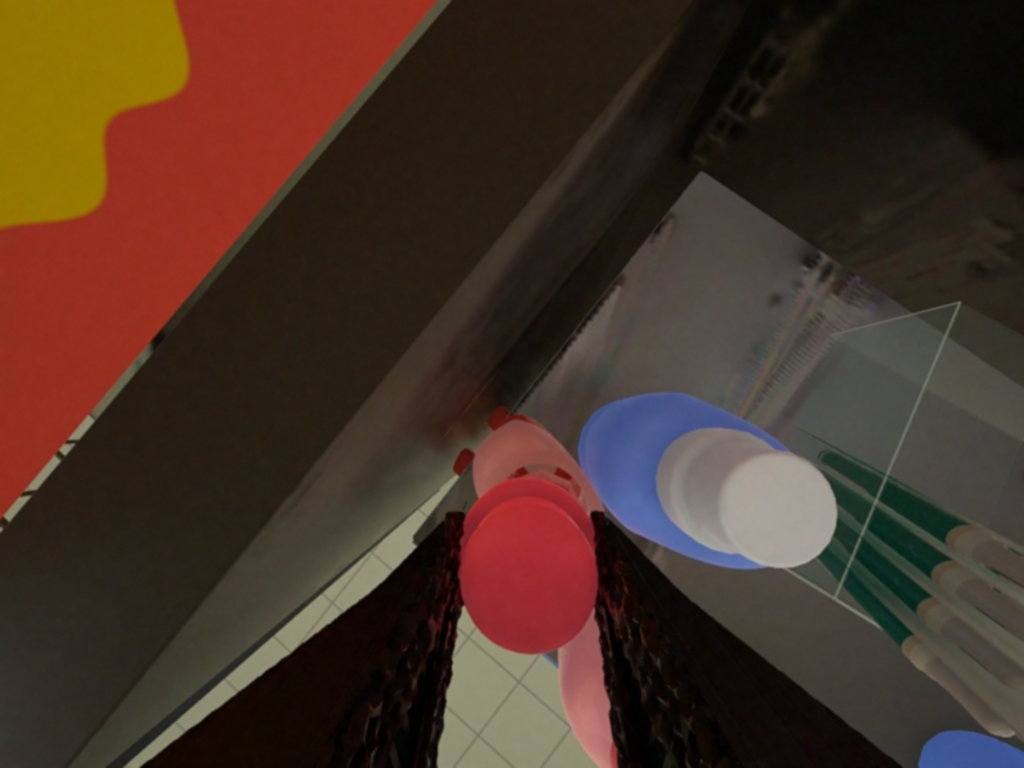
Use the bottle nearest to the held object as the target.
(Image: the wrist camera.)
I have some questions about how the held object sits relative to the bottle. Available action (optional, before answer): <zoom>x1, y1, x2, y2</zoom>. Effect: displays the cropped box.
<zoom>460, 400, 690, 630</zoom>
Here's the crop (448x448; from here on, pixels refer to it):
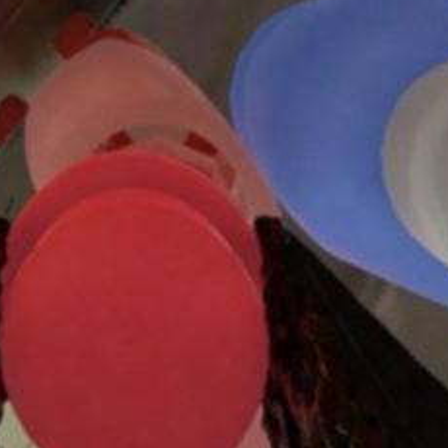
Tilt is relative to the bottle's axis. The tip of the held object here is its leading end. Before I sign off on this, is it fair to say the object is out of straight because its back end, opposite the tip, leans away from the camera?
No
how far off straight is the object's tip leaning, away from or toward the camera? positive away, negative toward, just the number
+7°
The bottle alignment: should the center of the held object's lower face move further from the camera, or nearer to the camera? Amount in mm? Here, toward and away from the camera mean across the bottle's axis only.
0.3 mm further
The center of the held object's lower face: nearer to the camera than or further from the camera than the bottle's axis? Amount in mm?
0.3 mm nearer
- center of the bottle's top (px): (158, 228)
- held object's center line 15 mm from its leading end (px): (132, 313)
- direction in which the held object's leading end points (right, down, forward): [0.04, 0.21, 0.98]
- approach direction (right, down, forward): [0.05, 0.08, 1.00]
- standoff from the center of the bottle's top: 26.5 mm
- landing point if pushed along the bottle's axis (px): (132, 227)
